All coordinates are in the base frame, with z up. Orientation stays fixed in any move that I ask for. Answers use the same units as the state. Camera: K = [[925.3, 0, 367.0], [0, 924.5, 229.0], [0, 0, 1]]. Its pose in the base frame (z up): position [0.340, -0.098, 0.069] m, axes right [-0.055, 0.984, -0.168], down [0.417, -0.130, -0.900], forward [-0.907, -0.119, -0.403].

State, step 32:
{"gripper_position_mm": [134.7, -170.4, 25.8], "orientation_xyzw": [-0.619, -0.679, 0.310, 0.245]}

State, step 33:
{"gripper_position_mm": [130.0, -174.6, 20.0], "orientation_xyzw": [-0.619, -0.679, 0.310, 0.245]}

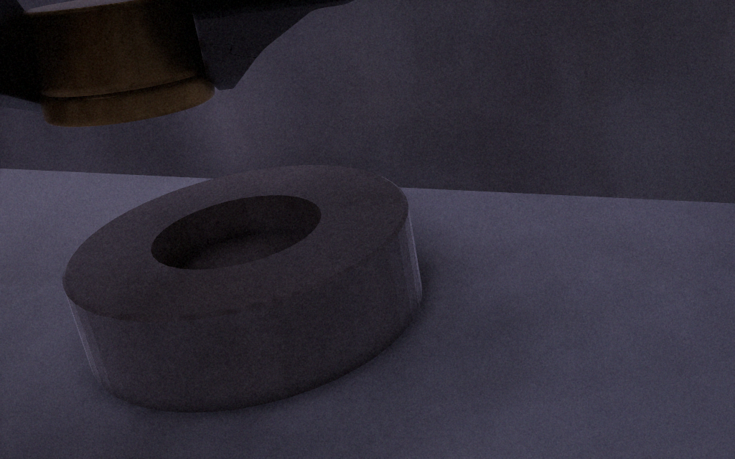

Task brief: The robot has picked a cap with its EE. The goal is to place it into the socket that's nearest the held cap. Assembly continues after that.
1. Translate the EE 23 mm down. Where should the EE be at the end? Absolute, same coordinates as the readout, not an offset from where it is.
[130.0, -174.6, -3.0]
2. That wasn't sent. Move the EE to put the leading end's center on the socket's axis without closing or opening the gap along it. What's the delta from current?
[5.8, 18.4, 0.0]
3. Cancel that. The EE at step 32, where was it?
[134.7, -170.4, 25.8]
